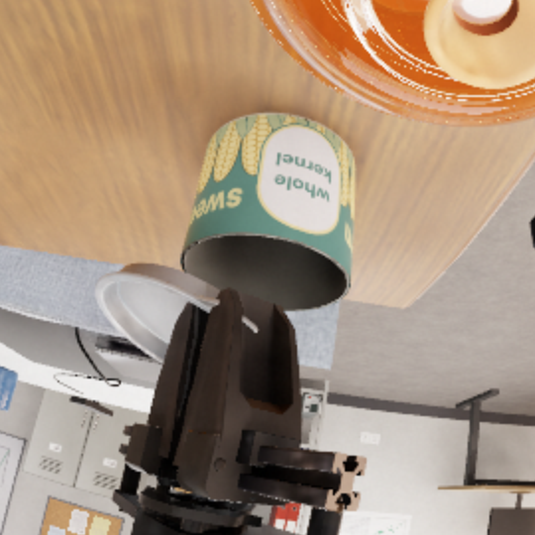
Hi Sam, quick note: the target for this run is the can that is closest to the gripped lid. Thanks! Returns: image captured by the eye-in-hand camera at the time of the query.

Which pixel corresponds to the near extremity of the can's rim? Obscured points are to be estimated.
(277, 238)
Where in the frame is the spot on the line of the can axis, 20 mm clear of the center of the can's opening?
(256, 327)
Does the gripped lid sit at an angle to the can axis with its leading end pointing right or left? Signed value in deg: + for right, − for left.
+15
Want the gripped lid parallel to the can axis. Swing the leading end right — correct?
No
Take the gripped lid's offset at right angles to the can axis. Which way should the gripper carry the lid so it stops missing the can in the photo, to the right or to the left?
It should carry it to the right.
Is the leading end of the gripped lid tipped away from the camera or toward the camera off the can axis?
Away
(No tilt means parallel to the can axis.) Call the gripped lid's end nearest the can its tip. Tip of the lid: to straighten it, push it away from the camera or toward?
Toward
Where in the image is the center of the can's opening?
(264, 277)
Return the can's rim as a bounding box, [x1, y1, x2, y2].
[185, 234, 346, 308]
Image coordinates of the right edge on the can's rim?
(343, 292)
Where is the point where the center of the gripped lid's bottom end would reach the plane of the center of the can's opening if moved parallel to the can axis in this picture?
(204, 257)
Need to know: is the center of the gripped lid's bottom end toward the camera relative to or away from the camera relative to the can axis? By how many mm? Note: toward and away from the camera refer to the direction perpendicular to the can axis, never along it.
8 mm toward
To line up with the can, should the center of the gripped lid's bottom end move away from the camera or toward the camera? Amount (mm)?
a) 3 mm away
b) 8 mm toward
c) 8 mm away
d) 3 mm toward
c
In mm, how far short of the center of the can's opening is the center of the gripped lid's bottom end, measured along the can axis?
24 mm
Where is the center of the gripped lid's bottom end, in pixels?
(190, 319)
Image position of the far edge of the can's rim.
(254, 305)
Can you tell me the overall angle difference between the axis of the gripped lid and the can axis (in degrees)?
17
